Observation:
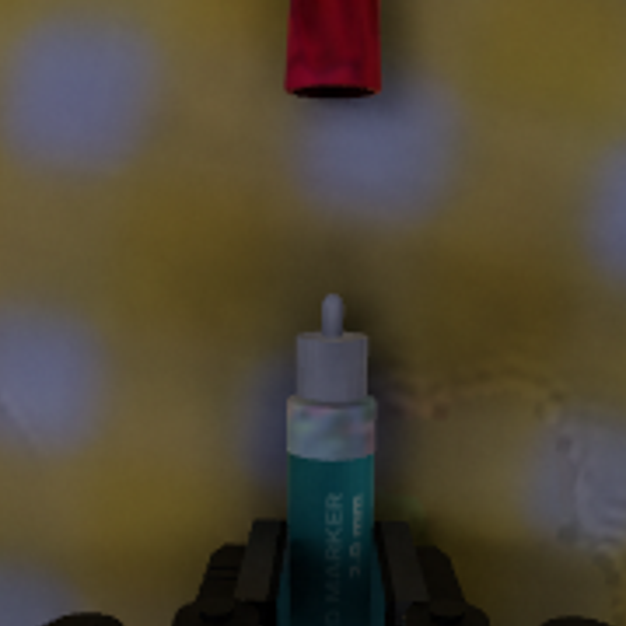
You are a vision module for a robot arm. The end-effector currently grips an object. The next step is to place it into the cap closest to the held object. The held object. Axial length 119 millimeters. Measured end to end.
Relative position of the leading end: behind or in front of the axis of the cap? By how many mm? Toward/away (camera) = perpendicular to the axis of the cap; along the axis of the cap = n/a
Can't tell exactly from this view: somewhere between 15.0 mm in front and 2.0 mm behind. I'd look again from closer, or from another side.
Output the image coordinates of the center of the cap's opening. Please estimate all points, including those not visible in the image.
[333, 91]
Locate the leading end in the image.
[332, 294]
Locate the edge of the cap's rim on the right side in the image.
[374, 91]
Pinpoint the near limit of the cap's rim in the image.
[333, 85]
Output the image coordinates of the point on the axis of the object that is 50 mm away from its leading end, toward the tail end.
[330, 566]
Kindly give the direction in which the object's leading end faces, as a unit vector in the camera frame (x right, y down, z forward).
[0.02, -0.95, -0.30]
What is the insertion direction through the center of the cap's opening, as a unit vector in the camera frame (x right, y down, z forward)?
[0.00, -0.96, -0.30]
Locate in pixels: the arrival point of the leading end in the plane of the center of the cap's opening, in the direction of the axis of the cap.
[332, 91]
